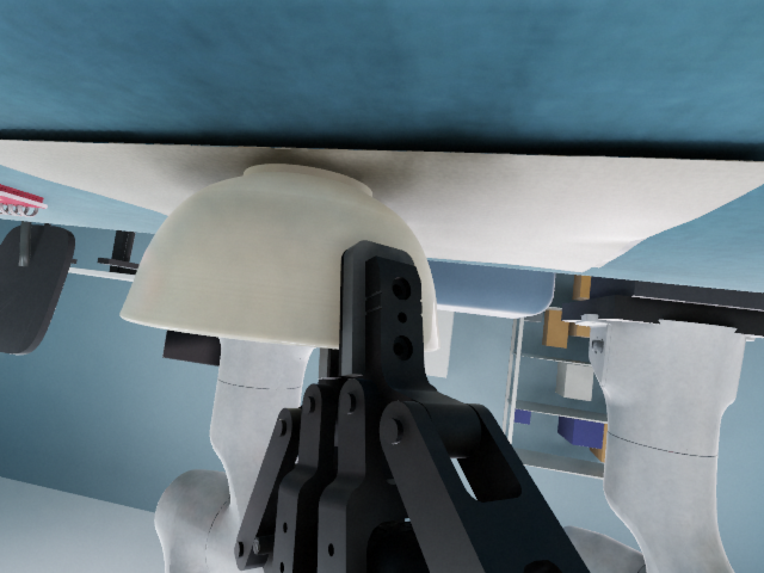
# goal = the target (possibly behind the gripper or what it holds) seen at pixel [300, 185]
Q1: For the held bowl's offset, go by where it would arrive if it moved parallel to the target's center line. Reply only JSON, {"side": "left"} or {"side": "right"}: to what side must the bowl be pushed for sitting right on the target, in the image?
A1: {"side": "left"}

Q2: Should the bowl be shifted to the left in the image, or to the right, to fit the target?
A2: It should be shifted to the left.

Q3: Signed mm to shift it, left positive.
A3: 3.8 mm

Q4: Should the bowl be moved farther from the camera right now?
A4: Yes

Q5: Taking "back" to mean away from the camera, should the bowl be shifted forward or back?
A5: back

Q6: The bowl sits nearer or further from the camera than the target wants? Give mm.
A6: Nearer, 4.8 mm.
